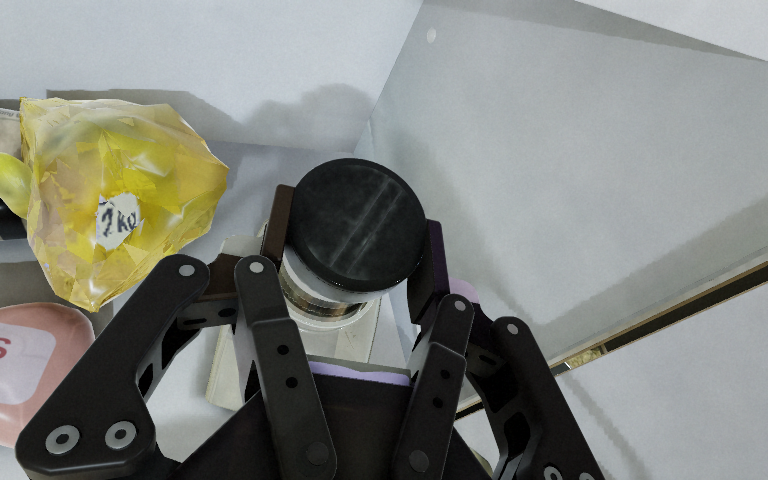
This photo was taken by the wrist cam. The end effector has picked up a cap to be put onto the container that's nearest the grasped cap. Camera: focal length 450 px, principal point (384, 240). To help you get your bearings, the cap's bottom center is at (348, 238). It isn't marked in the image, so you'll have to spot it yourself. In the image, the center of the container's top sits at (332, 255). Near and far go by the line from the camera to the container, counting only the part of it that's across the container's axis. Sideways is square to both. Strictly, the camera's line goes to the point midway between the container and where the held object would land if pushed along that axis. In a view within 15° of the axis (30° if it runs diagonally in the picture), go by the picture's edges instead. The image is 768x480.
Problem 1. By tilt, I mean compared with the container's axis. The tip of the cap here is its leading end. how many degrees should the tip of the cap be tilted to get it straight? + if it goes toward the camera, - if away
+12°
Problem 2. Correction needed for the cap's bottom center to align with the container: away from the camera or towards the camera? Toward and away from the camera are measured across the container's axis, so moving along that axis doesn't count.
Away
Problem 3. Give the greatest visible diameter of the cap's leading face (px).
133
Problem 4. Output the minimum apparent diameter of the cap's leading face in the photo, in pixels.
120
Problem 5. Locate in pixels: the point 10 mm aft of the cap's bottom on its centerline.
(355, 229)
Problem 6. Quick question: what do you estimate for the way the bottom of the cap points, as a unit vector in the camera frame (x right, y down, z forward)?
[-0.31, 0.35, 0.88]
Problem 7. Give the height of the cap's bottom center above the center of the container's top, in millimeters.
21
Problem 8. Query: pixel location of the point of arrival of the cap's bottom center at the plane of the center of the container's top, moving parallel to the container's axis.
(334, 263)
